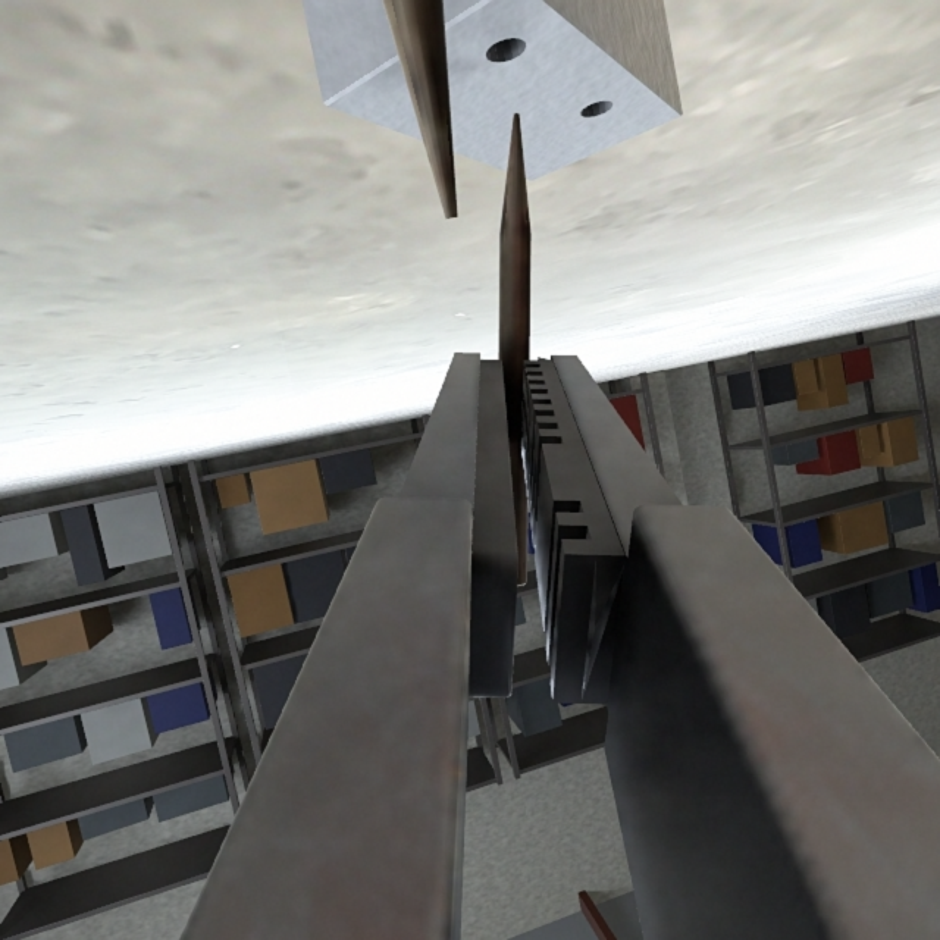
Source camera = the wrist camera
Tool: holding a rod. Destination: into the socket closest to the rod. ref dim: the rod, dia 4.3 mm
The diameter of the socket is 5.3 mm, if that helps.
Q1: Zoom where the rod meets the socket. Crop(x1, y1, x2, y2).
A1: crop(290, 0, 680, 390)
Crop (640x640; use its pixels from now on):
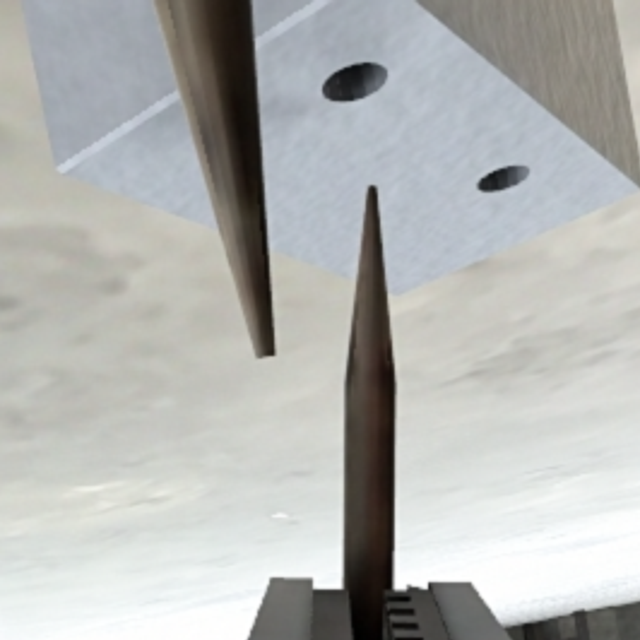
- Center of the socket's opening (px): (354, 82)
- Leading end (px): (372, 187)
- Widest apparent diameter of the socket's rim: 68 px
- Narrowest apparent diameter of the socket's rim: 35 px
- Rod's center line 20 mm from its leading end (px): (369, 431)
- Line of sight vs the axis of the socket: 63 degrees
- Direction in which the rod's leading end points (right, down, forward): [0.01, -1.00, -0.07]
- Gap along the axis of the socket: 7 mm
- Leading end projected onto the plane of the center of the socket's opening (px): (356, 104)

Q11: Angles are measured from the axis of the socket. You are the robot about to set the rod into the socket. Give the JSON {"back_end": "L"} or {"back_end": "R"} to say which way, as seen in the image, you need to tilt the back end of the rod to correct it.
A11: {"back_end": "R"}

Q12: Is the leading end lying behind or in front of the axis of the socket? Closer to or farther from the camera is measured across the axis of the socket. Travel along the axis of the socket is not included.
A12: Behind

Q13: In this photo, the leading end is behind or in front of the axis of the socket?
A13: Behind
